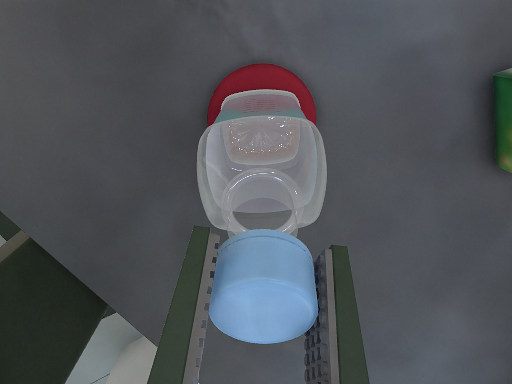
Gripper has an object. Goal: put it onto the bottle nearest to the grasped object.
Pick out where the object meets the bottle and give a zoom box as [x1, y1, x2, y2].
[120, 104, 400, 384]
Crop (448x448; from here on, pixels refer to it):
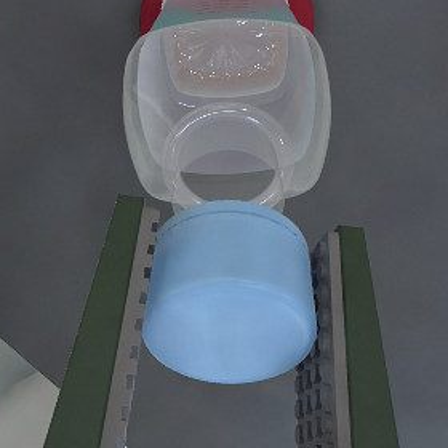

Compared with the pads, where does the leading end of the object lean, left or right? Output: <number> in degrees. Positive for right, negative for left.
0

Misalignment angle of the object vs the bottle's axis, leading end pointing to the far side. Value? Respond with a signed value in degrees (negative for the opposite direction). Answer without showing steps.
-12

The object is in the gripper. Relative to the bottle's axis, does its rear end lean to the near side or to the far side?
Far side

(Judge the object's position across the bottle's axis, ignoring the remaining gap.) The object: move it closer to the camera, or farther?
Closer

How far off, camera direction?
5 mm too far from the camera.

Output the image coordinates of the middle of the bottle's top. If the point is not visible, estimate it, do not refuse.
[227, 166]

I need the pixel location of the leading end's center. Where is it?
[229, 256]

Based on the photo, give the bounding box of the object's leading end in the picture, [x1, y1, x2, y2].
[151, 199, 308, 304]

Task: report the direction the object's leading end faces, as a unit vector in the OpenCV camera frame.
[0.03, -0.60, 0.80]

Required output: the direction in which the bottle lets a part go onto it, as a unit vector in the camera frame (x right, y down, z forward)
[0.01, -0.41, 0.91]

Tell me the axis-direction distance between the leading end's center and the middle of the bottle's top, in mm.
30

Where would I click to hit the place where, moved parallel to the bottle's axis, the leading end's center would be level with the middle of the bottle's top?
[228, 183]
